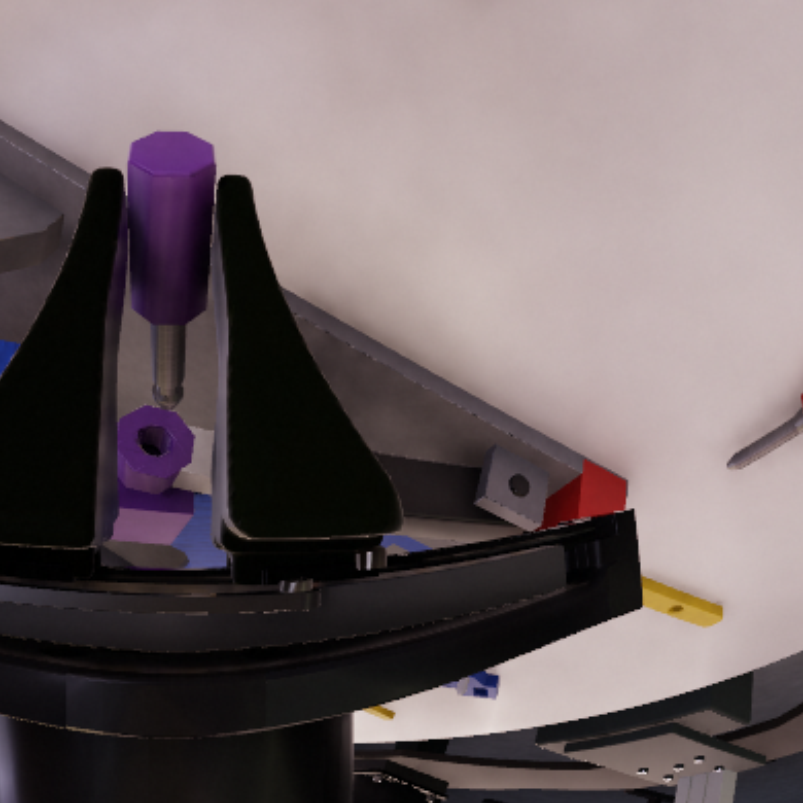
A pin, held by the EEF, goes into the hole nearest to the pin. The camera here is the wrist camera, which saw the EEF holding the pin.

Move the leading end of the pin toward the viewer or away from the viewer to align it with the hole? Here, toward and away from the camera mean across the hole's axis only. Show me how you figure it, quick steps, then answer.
Leading end at [167, 404], hole at [155, 441]
Gap along the axis ≈ 17.0 mm
Pushed straight in, it lands at [154, 435]
Its miss has a component of 4.8 px away from the viewer
Scale that way ≈ 3.03 px/mm
Offset = 4.8 / 3.03 = 1.6 mm
Answer: Toward
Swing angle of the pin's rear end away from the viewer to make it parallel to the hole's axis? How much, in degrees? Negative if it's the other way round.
-1
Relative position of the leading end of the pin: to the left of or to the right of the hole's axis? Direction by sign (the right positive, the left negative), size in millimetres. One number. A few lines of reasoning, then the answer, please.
Leading end at [167, 404], hole at [155, 441]
Gap along the axis ≈ 17.0 mm
Pushed straight in, it lands at [154, 435]
Its miss has a component of 3.0 px to the left
Scale that way ≈ 3.61 px/mm
Offset = 3.0 / 3.61 = 0.8 mm
Answer: -0.8
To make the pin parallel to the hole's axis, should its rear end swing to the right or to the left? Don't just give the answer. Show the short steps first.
Leading end at [167, 404]
50 mm back along its center line: [169, 257]
If it were straight, that would be at [221, 276]
The difference has a component of 55.2 px to the left
At about 4.92 px/mm, that's 55.2 / 4.92 = 11.2 mm
Its rear end leans asin(11.2 / 50) = 13° that way, so its leading end points to the right
Answer: Right
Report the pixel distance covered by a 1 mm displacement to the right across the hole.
3.6
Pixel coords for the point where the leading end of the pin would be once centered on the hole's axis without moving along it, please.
[168, 410]
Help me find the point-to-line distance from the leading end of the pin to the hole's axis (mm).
1.8 mm
